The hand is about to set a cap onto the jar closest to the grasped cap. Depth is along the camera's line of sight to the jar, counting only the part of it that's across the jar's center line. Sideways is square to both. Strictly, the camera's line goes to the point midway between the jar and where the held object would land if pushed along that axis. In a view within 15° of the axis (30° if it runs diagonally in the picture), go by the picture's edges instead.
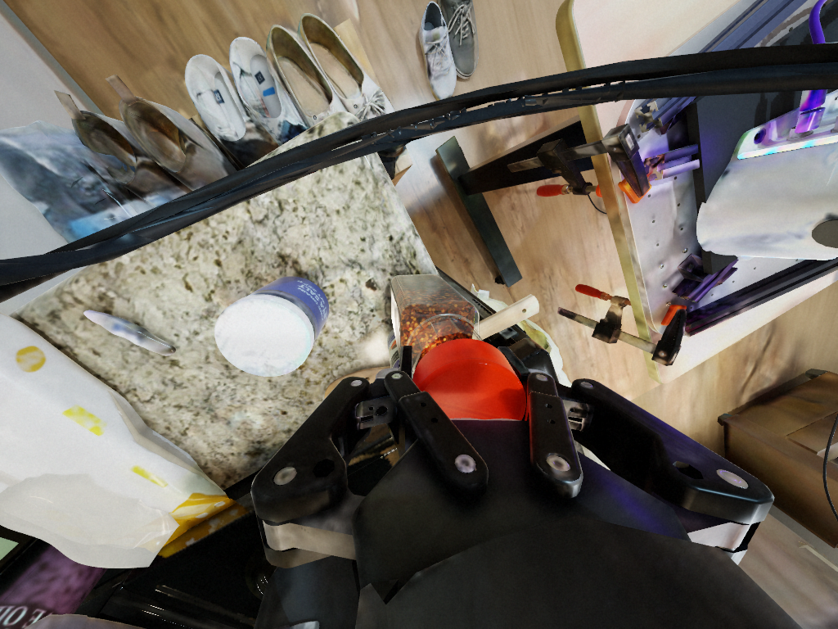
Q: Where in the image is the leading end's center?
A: (461, 382)
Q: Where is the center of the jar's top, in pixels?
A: (453, 367)
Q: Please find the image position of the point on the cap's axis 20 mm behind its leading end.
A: (468, 408)
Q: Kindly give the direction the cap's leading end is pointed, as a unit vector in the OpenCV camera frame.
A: [0.00, -0.36, 0.93]
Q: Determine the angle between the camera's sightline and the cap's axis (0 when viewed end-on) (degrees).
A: 38 degrees
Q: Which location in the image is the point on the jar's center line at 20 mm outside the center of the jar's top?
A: (464, 388)
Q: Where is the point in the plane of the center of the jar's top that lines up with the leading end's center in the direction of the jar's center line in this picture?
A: (455, 370)
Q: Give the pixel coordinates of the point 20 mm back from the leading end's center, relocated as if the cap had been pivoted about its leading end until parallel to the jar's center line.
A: (475, 408)
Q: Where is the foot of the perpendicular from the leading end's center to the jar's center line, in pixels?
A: (459, 379)
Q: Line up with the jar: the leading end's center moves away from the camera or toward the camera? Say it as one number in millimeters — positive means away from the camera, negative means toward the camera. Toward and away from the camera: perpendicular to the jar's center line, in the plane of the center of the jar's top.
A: -2.5
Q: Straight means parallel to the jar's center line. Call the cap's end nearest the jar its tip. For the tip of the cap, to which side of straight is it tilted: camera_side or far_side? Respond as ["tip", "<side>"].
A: ["tip", "far_side"]
